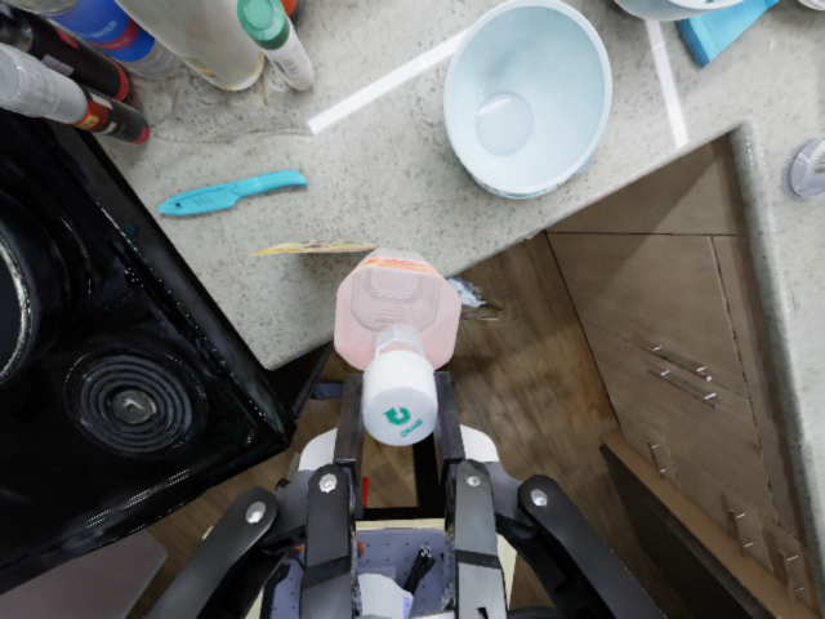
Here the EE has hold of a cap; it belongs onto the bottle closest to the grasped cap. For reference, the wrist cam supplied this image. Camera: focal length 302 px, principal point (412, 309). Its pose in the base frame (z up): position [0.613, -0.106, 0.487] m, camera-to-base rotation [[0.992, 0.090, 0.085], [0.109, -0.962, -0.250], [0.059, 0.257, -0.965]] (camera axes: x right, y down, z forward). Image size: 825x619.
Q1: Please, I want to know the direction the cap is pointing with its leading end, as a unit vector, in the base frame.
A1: [-0.02, 0.13, -0.99]
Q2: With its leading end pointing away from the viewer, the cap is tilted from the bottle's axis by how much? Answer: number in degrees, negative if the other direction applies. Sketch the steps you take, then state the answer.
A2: If it were straight, the cap would be seen about 28° from end-on
It's seen about 36° from end-on
Its back end leans 36 - 28 = 8° away from the viewer, so its leading end points toward the viewer
Answer: -8
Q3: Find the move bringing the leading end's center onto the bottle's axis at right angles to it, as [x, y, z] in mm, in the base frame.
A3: [0.3, 0.1, 0.0]
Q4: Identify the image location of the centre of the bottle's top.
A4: (399, 362)
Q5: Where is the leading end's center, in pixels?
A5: (399, 381)
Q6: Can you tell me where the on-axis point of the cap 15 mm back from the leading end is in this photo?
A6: (400, 403)
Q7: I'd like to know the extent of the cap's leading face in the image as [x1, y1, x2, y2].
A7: [363, 350, 435, 410]
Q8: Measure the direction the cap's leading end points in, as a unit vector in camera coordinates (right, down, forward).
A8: [-0.06, -0.38, 0.92]
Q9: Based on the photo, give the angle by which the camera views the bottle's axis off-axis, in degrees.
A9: 25°
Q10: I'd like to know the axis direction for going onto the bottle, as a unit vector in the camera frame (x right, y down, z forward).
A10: [-0.06, -0.26, 0.96]
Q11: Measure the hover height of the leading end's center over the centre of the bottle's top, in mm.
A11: 20.4 mm
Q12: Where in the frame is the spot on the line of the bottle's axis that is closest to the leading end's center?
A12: (400, 381)
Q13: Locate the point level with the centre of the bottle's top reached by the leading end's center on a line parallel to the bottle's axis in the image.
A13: (398, 362)
